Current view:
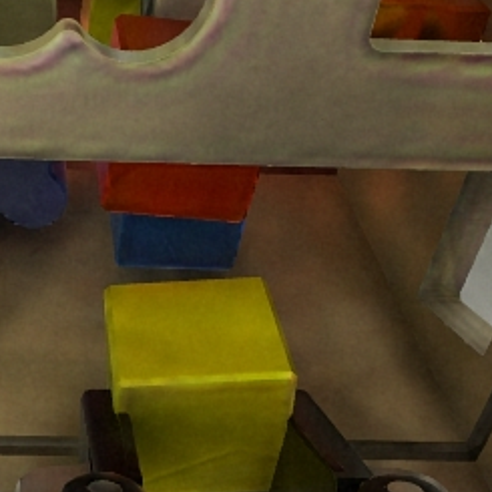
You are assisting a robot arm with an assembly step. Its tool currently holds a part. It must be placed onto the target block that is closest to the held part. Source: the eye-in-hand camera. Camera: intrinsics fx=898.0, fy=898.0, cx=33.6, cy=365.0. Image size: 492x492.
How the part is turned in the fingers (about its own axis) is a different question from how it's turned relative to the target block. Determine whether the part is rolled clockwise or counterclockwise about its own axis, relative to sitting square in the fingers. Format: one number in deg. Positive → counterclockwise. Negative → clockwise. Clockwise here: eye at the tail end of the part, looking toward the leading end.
6
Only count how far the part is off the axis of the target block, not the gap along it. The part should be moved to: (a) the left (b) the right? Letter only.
b
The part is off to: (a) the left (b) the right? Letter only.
a
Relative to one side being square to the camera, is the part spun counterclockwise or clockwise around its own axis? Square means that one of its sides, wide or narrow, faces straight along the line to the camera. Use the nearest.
clockwise
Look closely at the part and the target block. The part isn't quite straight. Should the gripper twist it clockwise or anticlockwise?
clockwise
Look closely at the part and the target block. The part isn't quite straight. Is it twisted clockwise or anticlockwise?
anticlockwise
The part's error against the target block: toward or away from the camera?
Toward
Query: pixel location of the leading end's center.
[181, 339]
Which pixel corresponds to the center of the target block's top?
[184, 219]
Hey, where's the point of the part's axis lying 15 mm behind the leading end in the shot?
[191, 392]
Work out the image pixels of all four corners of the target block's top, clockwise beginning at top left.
[130, 161], [260, 167], [233, 273], [114, 268]
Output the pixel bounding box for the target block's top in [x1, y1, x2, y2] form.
[114, 161, 260, 273]
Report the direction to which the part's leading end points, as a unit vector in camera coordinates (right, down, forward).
[0.00, -0.66, 0.75]
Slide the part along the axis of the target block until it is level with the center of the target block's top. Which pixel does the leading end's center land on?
[157, 216]
